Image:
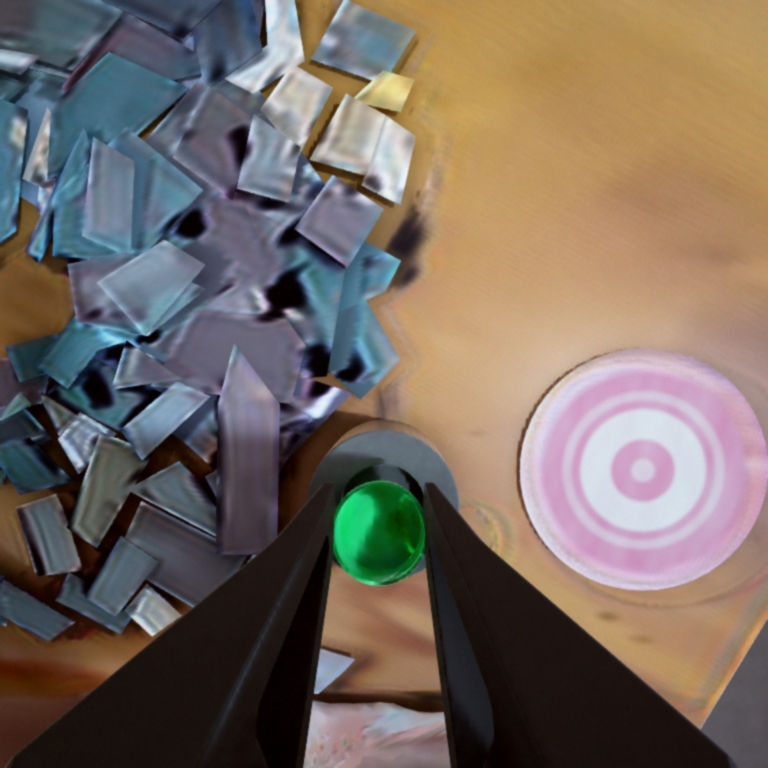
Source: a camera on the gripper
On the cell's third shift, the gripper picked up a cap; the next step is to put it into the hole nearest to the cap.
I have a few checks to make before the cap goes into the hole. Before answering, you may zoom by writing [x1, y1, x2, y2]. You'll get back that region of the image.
[320, 440, 500, 620]
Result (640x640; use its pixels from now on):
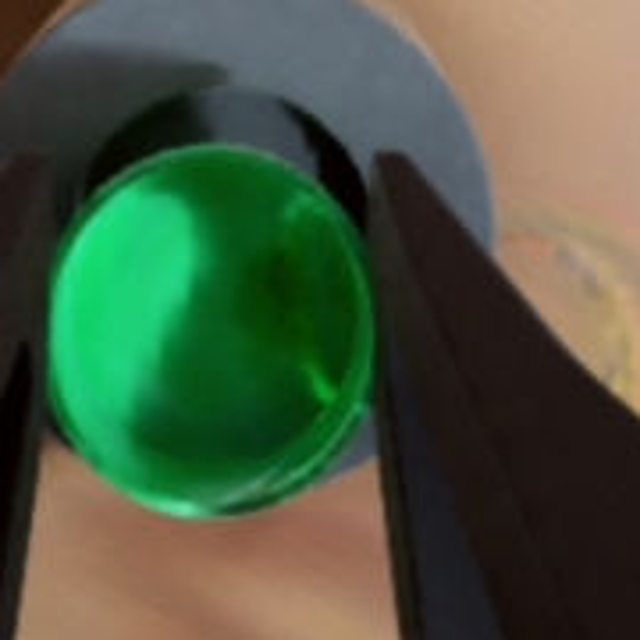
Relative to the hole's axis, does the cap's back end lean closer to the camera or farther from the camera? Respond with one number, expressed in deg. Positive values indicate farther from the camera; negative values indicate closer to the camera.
-15
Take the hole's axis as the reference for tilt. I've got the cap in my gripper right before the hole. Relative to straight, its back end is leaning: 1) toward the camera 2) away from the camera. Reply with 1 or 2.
1
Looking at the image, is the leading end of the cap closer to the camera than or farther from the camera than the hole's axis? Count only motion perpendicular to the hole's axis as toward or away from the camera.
farther
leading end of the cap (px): [214, 305]
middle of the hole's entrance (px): [223, 236]
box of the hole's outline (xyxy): [73, 87, 373, 384]
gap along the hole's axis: 10.7 mm
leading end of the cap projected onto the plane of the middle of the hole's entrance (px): [218, 259]
